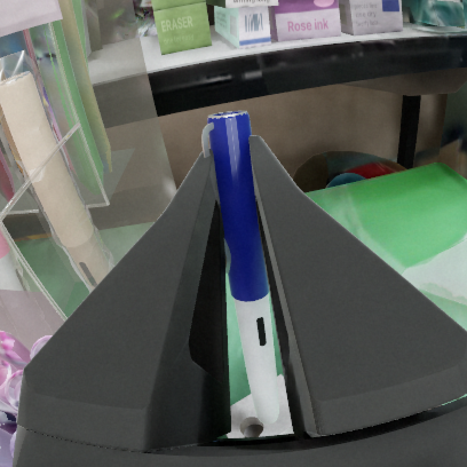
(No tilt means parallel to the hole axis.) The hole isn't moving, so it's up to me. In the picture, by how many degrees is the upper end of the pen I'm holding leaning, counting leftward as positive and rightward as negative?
-5°
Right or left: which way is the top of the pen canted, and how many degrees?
Right, 5 degrees
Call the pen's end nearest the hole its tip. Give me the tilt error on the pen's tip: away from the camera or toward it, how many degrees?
Toward the camera, 15°
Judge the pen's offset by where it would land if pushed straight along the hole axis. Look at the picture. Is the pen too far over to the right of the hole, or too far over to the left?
right
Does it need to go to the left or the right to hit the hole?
left
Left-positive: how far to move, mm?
9.2 mm
